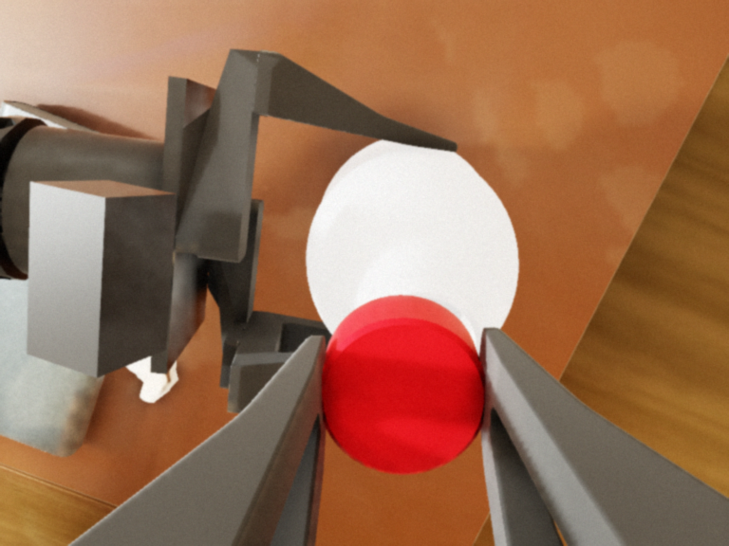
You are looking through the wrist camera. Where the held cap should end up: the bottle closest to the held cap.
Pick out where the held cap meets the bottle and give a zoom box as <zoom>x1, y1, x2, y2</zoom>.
<zoom>310, 200, 570, 460</zoom>
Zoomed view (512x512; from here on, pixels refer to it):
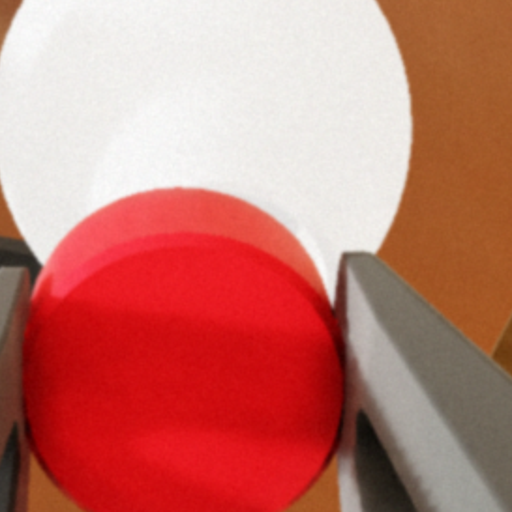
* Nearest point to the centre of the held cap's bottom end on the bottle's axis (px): (228, 312)
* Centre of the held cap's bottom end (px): (178, 331)
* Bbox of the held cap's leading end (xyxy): [28, 185, 331, 468]
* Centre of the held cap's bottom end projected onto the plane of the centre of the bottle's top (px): (178, 309)
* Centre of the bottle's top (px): (224, 291)
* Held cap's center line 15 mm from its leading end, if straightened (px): (181, 392)
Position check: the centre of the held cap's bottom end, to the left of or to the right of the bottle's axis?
Left
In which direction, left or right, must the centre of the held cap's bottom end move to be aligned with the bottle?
Right
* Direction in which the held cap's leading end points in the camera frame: [0.03, -0.23, 0.97]
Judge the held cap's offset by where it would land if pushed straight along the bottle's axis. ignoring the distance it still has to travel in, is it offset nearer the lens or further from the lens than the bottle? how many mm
further from the lens, 1.6 mm
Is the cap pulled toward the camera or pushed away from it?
pushed
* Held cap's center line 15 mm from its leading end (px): (183, 394)
